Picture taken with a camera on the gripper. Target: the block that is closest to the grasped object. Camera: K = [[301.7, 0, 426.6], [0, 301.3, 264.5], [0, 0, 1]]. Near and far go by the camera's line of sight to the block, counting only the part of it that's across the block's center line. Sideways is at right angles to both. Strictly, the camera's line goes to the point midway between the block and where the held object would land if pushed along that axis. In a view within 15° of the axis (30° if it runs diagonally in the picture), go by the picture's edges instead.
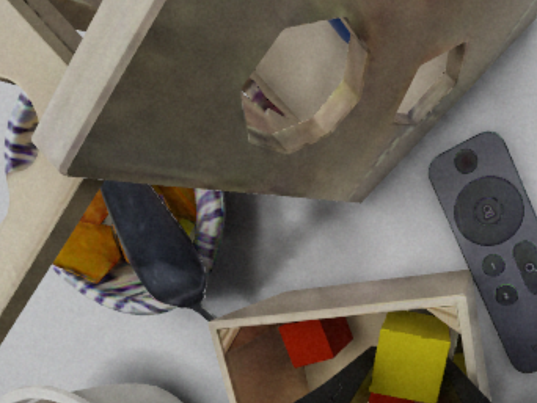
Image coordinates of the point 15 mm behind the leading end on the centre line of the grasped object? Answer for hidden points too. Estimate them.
(411, 354)

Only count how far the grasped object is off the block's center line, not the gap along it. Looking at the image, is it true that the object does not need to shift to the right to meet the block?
No

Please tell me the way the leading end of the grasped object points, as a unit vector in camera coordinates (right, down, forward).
[0.02, -0.19, 0.98]

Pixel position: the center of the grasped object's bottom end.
(413, 339)

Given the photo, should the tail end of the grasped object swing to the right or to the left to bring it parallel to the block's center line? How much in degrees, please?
9° left

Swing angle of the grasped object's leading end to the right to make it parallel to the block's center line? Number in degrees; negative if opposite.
9

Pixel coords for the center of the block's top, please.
(429, 336)

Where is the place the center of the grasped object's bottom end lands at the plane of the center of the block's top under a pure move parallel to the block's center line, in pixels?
(418, 330)

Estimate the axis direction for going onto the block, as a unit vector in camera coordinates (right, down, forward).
[0.18, -0.16, 0.97]

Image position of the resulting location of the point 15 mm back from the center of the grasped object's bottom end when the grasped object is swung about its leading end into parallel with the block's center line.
(405, 353)

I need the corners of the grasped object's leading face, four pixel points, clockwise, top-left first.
(389, 306), (447, 318), (435, 371), (379, 360)
